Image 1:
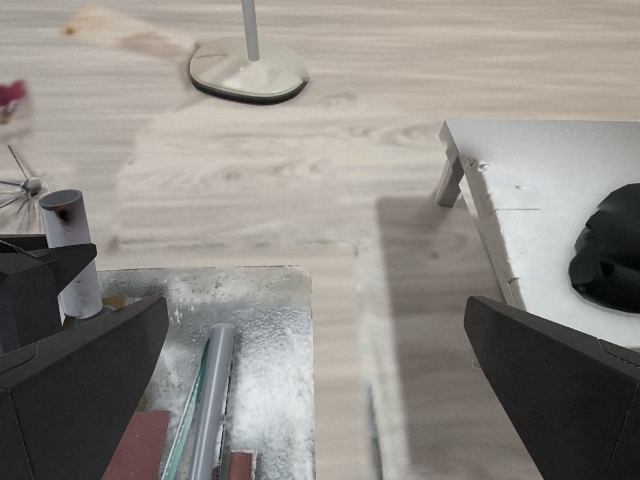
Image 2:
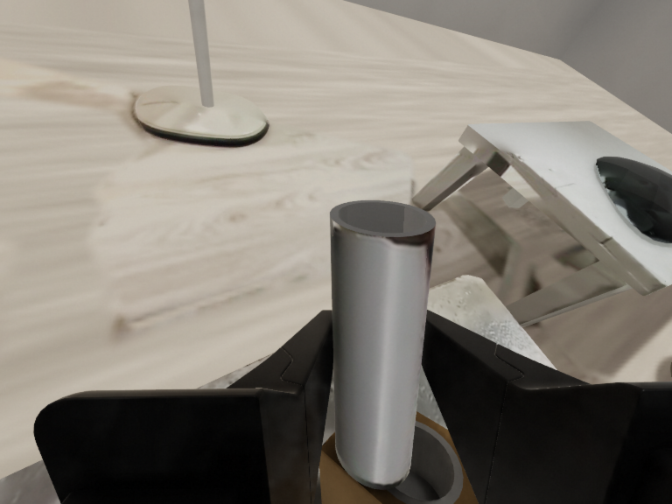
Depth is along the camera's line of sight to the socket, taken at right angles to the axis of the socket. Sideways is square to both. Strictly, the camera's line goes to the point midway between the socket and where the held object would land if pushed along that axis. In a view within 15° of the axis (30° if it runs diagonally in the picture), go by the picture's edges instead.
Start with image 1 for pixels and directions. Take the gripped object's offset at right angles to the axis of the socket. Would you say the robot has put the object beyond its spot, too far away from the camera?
Yes

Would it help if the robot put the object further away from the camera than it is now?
No

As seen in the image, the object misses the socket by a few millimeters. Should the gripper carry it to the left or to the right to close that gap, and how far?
To the right, 6.5 mm

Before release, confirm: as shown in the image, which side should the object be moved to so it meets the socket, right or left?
Right
